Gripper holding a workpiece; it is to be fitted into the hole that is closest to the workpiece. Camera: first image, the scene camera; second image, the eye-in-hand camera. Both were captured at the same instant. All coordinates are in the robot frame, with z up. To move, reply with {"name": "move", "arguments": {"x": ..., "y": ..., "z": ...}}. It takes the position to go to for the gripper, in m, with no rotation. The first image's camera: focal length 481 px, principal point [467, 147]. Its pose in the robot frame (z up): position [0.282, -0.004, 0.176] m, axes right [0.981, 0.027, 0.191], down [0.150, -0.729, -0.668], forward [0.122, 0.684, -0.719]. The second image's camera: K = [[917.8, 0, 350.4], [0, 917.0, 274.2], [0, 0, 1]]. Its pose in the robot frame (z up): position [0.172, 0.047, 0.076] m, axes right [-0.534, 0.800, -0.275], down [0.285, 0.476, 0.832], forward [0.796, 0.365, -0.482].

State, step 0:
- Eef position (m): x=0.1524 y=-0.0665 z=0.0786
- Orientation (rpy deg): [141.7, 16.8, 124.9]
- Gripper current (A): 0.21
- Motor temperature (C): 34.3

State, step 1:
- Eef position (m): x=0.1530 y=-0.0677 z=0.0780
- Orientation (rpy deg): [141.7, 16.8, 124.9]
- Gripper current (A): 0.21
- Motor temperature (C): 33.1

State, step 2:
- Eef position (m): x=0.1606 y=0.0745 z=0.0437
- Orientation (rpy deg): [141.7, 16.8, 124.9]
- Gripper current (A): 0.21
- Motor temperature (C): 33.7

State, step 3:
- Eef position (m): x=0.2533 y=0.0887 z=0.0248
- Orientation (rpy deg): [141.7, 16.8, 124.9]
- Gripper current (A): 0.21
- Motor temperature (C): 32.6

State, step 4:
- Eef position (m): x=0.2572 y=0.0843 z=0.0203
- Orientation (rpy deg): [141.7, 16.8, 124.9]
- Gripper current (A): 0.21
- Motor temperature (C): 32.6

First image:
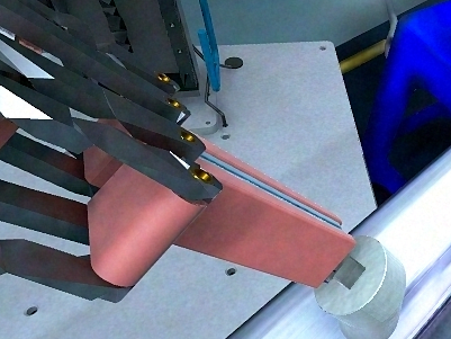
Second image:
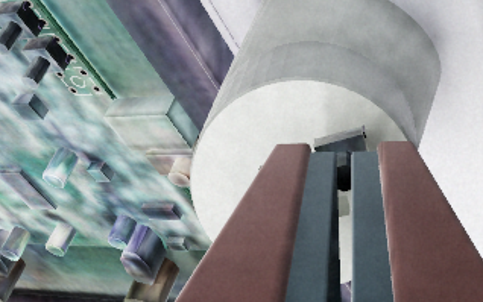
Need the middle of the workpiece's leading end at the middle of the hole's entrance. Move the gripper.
{"name": "move", "arguments": {"x": 0.2652, "y": 0.0840, "z": 0.0231}}
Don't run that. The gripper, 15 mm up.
{"name": "move", "arguments": {"x": 0.2572, "y": 0.0843, "z": 0.0353}}
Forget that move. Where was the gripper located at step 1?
x=0.1530 y=-0.0677 z=0.0780
